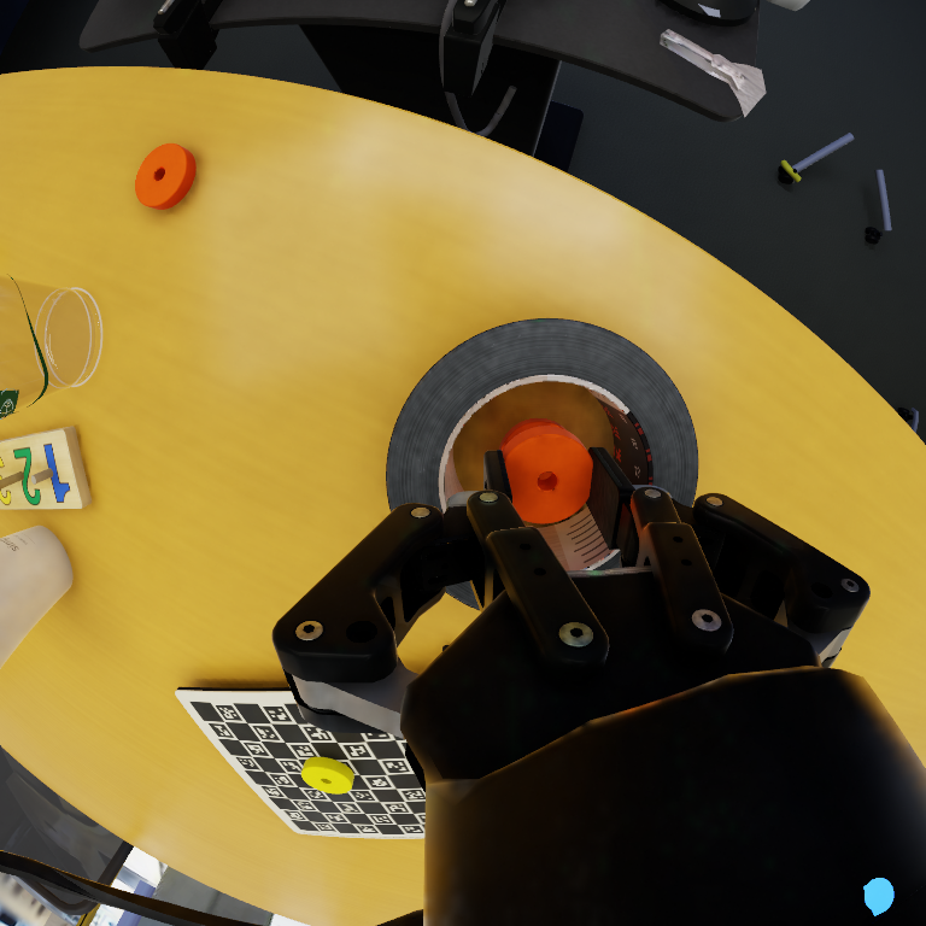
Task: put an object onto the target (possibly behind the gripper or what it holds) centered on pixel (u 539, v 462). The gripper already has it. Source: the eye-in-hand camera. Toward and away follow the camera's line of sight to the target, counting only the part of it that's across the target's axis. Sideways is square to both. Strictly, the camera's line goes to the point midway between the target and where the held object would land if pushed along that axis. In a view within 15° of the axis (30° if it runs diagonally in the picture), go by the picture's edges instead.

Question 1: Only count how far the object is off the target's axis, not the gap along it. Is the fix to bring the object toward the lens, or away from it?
Away from the lens, 5.2 mm.
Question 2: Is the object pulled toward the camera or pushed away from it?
pulled
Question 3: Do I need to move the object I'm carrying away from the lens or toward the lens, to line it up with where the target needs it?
I need to move it away from the lens.
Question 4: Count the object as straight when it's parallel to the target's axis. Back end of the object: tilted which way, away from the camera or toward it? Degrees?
Away from the camera, 9°
